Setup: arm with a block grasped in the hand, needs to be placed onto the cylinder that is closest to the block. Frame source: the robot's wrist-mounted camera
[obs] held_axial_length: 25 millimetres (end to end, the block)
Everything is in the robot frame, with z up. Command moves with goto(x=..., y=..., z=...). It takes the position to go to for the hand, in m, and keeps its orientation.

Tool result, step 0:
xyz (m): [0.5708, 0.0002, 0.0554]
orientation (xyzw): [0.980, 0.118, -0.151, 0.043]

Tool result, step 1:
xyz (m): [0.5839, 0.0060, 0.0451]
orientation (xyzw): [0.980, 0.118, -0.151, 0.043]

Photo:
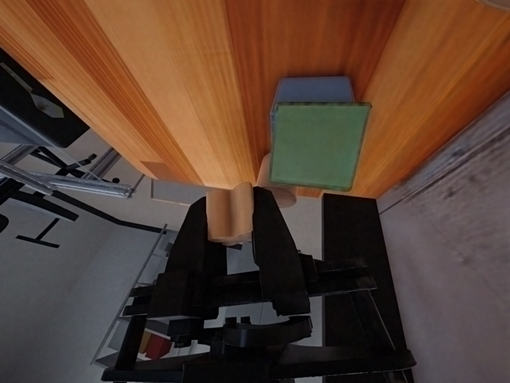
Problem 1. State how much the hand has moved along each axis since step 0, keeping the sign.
[0.0131, 0.0058, -0.0103]

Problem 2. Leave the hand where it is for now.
goto(x=0.5839, y=0.0060, z=0.0451)

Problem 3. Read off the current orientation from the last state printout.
[0.980, 0.118, -0.151, 0.043]
